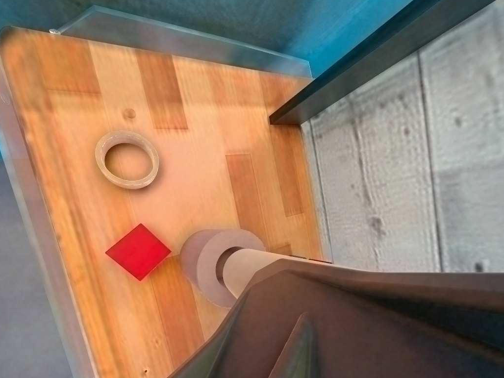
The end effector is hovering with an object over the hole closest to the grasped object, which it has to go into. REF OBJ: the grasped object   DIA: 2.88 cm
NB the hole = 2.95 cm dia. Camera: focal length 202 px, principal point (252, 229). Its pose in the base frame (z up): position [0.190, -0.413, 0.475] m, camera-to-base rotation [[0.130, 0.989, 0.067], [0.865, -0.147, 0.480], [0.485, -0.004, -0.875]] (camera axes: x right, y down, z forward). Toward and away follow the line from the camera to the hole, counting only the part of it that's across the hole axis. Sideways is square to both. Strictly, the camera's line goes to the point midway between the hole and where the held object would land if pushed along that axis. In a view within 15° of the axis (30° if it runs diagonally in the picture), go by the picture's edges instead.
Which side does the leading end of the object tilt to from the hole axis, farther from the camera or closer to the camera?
farther

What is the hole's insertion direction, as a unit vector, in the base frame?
[0.00, 0.00, -1.00]

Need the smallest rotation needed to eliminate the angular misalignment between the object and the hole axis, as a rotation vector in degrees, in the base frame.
[-9, 3, 0]

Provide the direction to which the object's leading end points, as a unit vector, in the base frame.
[0.05, 0.16, -0.99]

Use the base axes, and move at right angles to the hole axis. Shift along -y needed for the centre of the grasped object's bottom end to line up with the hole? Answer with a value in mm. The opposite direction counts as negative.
-0.4

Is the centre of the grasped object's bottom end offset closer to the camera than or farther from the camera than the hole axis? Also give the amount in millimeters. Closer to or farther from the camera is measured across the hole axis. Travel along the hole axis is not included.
closer, 0.3 mm
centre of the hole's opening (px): (236, 268)
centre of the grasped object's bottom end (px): (245, 272)
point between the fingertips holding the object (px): (297, 295)
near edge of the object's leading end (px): (224, 263)
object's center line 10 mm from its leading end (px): (251, 275)
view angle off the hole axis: 27°
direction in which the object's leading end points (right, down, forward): [-0.34, 0.03, 0.94]
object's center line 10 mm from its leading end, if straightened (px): (253, 275)
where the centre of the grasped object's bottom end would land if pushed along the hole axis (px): (236, 268)
